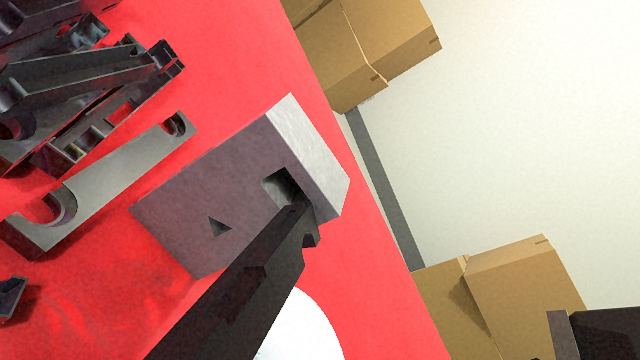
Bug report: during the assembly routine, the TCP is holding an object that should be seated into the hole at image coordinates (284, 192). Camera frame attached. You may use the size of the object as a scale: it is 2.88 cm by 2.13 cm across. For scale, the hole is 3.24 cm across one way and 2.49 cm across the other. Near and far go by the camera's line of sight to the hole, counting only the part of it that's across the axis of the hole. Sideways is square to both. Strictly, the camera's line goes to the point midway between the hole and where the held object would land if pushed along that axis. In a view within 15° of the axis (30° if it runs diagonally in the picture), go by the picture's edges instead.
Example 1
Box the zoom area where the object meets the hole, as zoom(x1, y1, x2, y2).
zoom(190, 110, 440, 360)
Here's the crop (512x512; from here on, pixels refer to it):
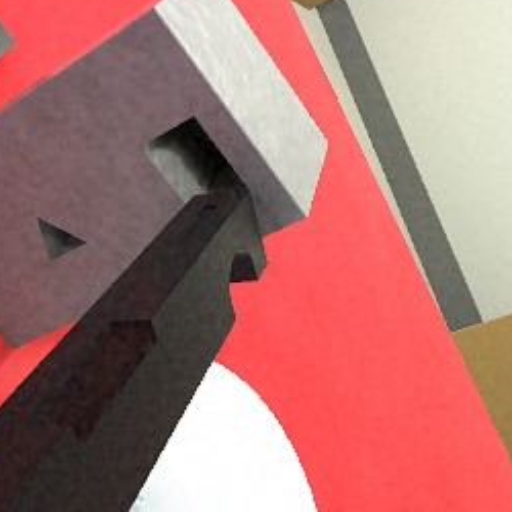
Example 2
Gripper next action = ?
Tilt the object's tail end 7° right and 5° away from the camera, pivoting on its leading end. Twist it 19° counterclockwise, as seen from its tail end. Move the object 21.5 mm left and 13.0 mm toward the camera. Then push it straight in.
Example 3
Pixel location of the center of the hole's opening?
[194, 167]
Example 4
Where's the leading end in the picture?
[231, 229]
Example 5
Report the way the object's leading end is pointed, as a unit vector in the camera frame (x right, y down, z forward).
[0.28, -0.34, 0.90]
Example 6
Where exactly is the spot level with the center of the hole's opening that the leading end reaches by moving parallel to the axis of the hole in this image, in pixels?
[234, 221]
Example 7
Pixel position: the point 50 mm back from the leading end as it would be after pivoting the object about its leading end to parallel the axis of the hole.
[187, 328]
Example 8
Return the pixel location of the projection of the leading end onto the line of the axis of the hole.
[190, 174]
